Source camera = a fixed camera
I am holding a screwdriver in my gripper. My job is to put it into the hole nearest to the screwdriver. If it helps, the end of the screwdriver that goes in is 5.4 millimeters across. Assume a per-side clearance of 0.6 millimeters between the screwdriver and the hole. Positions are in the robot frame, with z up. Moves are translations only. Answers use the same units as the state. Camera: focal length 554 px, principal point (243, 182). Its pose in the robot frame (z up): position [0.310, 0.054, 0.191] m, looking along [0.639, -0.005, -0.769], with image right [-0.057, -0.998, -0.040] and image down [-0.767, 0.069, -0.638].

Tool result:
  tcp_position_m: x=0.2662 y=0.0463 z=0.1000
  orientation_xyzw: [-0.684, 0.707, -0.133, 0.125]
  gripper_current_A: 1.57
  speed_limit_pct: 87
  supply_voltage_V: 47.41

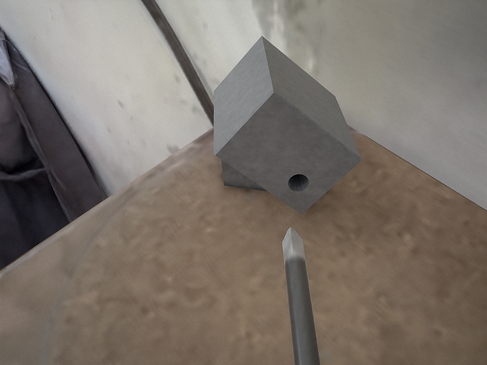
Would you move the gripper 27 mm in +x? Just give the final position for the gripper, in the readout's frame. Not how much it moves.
x=0.2932 y=0.0463 z=0.1000
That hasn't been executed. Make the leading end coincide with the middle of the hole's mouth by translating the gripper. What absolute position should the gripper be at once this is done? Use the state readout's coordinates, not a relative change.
x=0.2910 y=0.0408 z=0.0888
